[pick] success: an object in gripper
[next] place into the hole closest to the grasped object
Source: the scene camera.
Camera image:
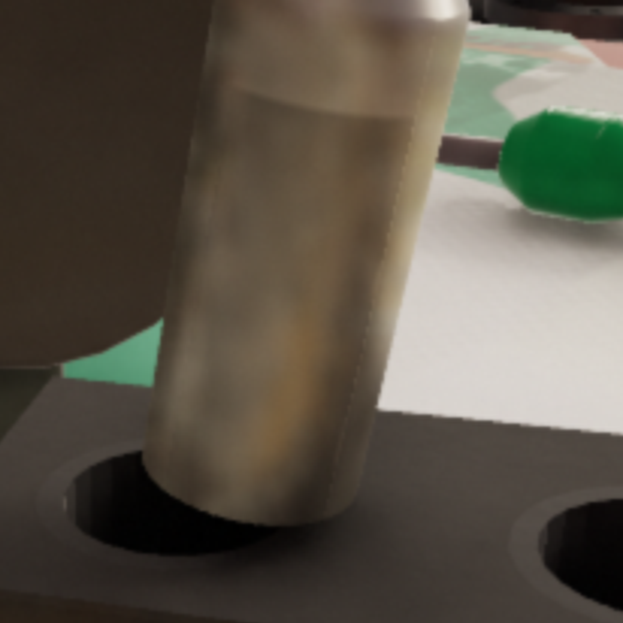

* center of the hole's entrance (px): (178, 498)
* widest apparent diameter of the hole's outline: 231 px
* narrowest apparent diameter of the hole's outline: 108 px
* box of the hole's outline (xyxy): [63, 447, 293, 555]
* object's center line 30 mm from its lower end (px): (325, 85)
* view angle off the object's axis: 63 degrees
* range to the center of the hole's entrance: 12.7 cm
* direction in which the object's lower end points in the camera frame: [-0.13, 0.85, 0.51]
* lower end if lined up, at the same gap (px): (178, 465)
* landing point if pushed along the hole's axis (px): (247, 506)
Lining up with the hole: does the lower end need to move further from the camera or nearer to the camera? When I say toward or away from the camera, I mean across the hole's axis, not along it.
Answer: further
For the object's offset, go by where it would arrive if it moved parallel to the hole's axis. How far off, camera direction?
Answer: 1 mm too close to the camera.
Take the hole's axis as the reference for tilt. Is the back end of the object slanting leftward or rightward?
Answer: It slants rightward.
